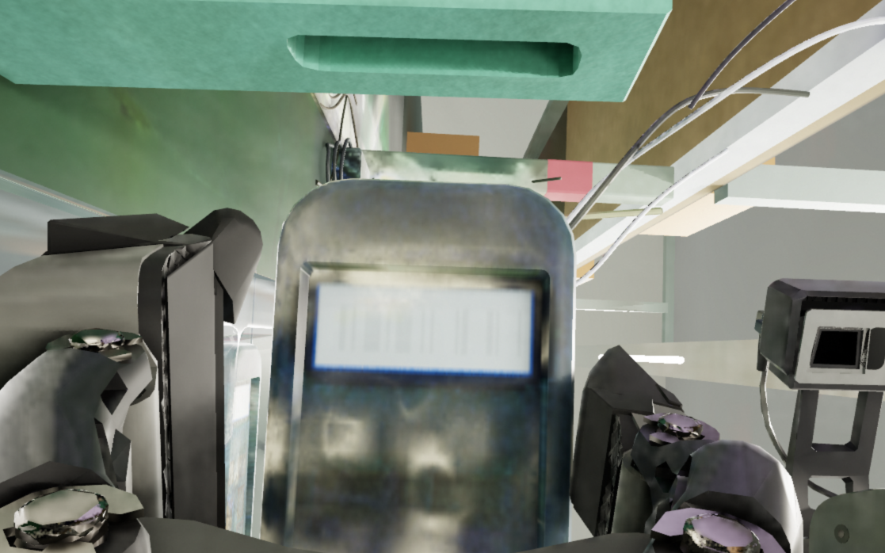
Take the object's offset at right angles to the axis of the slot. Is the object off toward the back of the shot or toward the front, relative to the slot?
Toward the front
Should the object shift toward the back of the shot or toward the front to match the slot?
Toward the back
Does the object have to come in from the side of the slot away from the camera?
No
